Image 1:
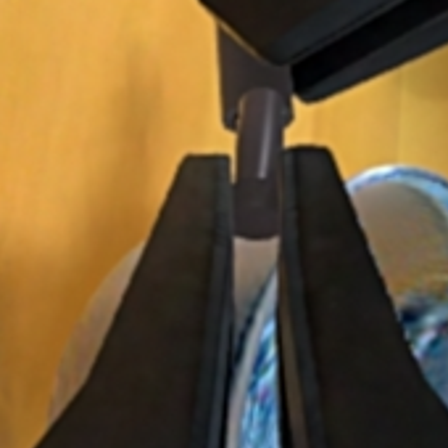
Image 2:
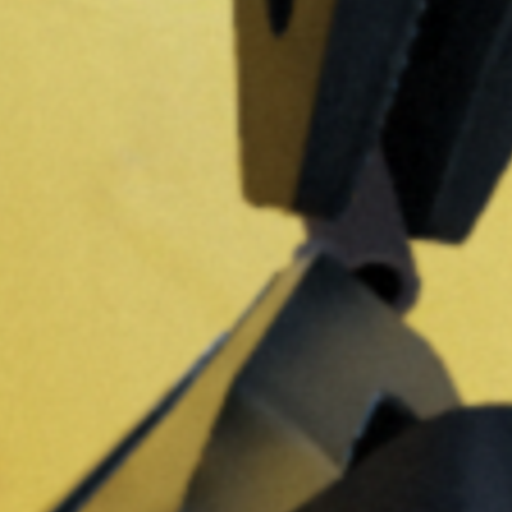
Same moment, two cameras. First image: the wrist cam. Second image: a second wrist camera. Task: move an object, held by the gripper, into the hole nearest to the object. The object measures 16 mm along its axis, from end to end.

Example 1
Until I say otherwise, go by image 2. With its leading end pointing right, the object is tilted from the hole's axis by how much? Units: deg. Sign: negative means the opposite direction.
10
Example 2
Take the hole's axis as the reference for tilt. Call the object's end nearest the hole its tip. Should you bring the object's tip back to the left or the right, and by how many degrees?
The left, 10°
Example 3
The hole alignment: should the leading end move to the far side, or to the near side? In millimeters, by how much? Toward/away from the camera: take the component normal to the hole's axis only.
6.2 mm to the far side
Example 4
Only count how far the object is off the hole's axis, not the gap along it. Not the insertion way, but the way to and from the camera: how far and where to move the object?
6.2 mm farther from the camera
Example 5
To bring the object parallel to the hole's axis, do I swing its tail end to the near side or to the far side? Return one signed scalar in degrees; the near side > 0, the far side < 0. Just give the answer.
-4
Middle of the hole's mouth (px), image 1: [258, 119]
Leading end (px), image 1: [262, 101]
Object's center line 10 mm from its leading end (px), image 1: [257, 175]
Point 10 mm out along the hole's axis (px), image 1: [263, 197]
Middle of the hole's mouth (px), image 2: [372, 292]
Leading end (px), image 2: [318, 260]
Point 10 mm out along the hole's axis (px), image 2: [391, 374]
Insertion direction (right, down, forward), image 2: [-0.14, -0.54, 0.83]
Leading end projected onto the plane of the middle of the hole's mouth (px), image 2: [315, 246]
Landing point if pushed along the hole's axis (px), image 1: [261, 87]
